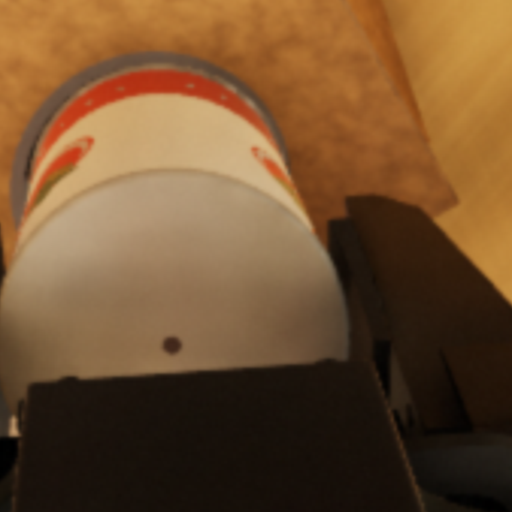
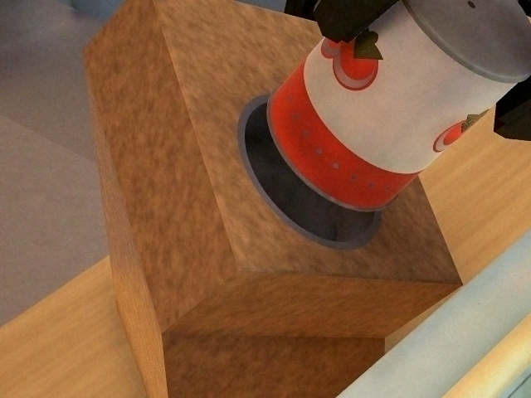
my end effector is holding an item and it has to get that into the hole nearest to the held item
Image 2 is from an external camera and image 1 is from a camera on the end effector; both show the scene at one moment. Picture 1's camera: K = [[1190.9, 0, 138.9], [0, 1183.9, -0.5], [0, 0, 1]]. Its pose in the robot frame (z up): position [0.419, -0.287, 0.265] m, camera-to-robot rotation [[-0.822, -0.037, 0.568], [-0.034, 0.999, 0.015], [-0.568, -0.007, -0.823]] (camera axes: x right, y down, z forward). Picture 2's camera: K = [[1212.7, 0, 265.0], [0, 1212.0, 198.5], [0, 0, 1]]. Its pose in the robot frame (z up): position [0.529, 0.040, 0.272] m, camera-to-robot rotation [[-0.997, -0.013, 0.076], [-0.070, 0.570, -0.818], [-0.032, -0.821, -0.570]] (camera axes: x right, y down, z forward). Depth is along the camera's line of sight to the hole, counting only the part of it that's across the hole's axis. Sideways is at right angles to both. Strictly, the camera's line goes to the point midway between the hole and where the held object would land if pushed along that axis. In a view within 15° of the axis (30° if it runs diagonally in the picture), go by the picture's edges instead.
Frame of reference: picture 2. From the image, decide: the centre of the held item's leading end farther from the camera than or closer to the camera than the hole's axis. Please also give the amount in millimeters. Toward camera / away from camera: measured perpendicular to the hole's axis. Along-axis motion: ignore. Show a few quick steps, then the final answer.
Picture 2: leading end at [335, 143], hole at [311, 169]
Picture 1: leading end at [158, 189], hole at [151, 188]
Let g be the gap along the axis, d the offset away from picture 2's camera, and s the offset downward in picture 2
s ≈ -1.2 mm
In picture 2 it looks 9.8 mm out along the axis: 0.82 g + 0.57 d = 9.8
In picture 1 it looks 0.6 mm out along the axis: 0.34 g - 0.69 d + 0.64 s = 0.6
Solving: g = 9.9 mm, d = 2.9 mm
Answer: Farther, 2.9 mm

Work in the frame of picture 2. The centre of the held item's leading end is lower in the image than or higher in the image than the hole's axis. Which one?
Higher

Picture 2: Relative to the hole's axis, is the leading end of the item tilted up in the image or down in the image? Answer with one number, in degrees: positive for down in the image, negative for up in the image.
+4

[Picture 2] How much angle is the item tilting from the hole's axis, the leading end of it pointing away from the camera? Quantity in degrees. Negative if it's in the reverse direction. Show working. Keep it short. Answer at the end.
Leading end at [335, 143]
50 mm back along its center line: [447, 29]
If it were straight, that would be at [459, 37]
The difference has a component of 3.1 px closer to the camera
At about 1.73 px/mm, that's 3.1 / 1.73 = 1.8 mm
Its tail end leans asin(1.8 / 50) = 2° that way, so its leading end points farther from the camera
Answer: +2
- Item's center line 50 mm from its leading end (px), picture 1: [169, 312]
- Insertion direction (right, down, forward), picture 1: [-0.09, -0.18, 0.98]
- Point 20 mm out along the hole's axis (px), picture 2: [357, 130]
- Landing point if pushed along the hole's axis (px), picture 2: [313, 162]
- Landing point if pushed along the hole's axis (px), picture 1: [153, 172]

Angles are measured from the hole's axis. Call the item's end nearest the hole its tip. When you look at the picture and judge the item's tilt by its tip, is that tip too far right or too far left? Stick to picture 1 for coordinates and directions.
The tip is too far right.

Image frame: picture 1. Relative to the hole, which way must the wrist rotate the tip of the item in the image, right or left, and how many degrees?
Left, 4 degrees

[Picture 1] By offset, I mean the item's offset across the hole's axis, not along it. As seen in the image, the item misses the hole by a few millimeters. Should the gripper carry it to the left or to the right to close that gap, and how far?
To the left, 1.1 mm

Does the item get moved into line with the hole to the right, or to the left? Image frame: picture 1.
left
